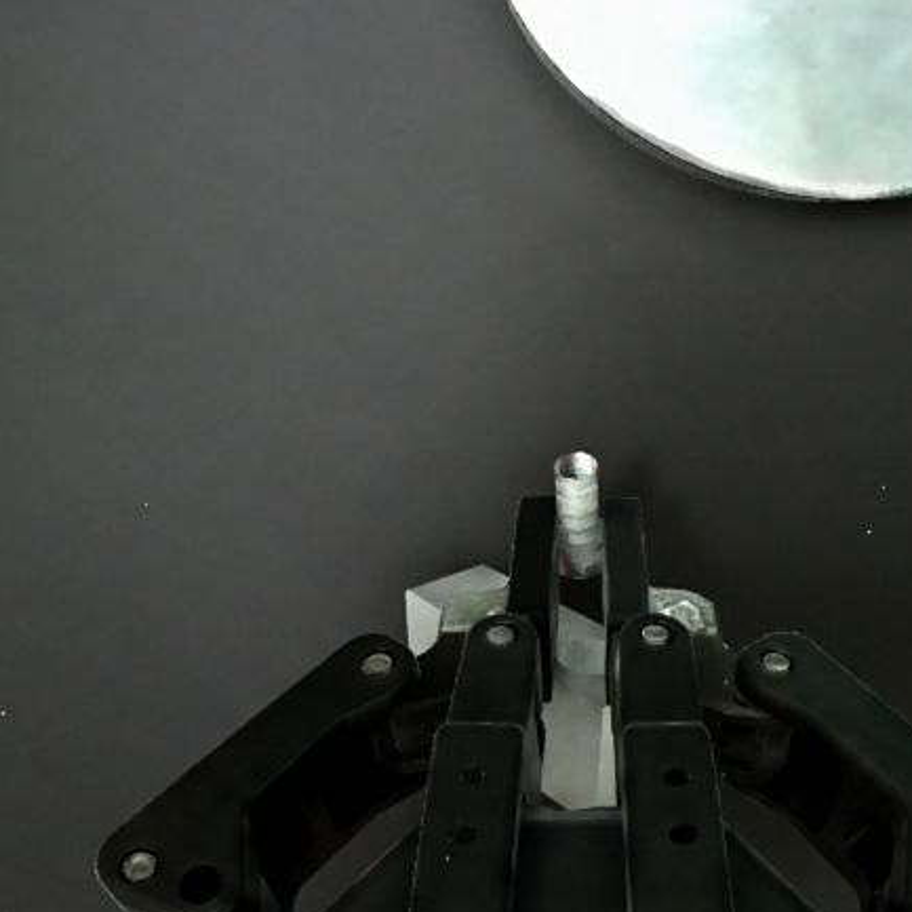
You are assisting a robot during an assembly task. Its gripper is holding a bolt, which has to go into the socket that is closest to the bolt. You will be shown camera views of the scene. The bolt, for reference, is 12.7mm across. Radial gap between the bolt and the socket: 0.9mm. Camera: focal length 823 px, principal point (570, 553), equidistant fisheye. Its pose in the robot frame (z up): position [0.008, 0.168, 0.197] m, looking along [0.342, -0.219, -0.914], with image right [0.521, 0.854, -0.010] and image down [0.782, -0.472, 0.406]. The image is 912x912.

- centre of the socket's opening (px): (590, 656)
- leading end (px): (579, 559)
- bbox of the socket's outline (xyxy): [556, 639, 624, 674]
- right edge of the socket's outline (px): (624, 657)
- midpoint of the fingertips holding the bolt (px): (579, 534)
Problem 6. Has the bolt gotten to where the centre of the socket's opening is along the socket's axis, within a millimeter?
no
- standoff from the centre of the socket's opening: 21.7 mm
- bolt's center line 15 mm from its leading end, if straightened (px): (582, 490)
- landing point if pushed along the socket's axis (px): (575, 650)
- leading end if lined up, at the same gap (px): (595, 564)
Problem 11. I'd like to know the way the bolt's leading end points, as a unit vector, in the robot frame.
[0.82, -0.46, -0.35]
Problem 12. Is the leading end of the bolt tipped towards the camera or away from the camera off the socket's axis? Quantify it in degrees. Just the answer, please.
20 deg away
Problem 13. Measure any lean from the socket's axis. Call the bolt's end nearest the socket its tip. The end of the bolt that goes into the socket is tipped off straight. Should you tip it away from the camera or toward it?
toward
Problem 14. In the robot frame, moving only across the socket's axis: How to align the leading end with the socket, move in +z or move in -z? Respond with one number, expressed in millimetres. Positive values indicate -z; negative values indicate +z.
-2.2
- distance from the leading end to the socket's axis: 3.9 mm
